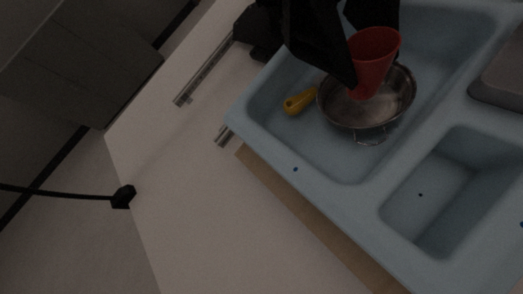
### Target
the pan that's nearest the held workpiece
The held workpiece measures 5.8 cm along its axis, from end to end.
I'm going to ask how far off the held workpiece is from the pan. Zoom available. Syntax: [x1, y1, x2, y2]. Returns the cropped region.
[310, 10, 490, 190]
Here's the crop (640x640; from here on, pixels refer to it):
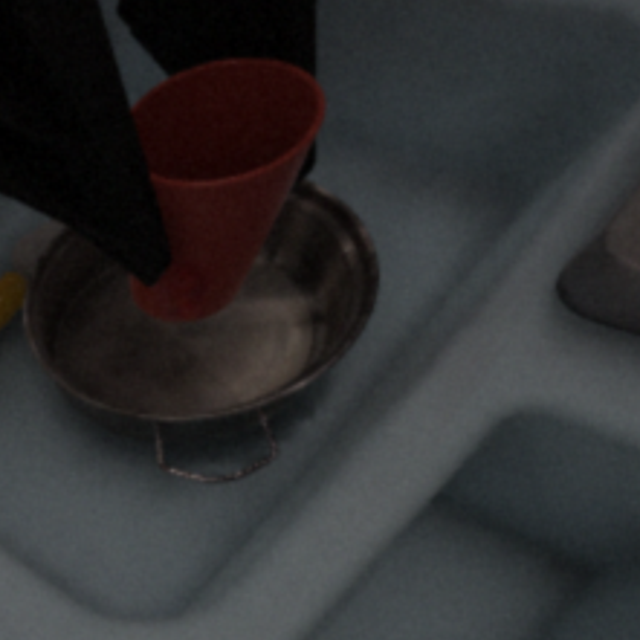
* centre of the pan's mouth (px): (180, 285)
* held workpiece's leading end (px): (183, 284)
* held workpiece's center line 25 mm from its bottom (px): (195, 225)
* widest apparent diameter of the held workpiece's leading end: 112 px
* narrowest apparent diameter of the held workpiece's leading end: 76 px
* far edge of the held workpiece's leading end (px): (189, 246)
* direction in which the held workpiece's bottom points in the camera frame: [0.37, 0.40, 0.84]
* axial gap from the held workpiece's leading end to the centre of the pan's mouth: 2.9 mm
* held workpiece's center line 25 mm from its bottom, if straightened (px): (192, 228)
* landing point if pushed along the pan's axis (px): (182, 290)
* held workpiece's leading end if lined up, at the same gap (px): (181, 280)
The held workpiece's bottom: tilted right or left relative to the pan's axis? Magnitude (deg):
1.3° left
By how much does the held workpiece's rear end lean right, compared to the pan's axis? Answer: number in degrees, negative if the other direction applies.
1.3
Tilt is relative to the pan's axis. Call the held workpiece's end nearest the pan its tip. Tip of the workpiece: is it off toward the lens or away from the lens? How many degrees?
Toward the lens, 3.0°
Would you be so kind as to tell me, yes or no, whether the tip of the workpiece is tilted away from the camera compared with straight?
No
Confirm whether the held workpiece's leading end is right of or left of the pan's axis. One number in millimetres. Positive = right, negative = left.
0.9
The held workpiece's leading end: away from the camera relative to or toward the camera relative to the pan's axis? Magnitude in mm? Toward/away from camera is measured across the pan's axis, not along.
1.7 mm toward
